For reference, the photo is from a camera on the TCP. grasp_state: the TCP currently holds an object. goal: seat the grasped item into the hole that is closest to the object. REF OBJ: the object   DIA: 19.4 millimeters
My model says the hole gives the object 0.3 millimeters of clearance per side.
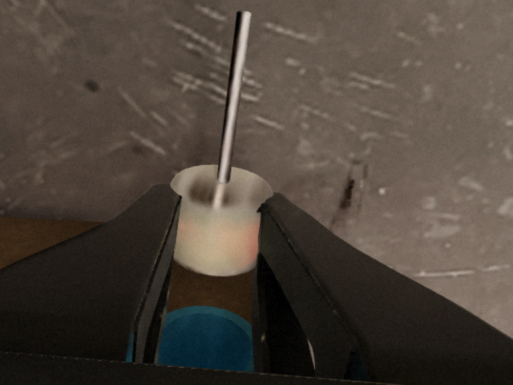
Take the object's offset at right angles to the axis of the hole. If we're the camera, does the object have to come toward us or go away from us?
away from us
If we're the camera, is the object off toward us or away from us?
toward us
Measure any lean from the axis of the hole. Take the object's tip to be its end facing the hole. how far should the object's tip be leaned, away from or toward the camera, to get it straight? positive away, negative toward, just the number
+7°
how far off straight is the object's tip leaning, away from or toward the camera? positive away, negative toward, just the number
-7°
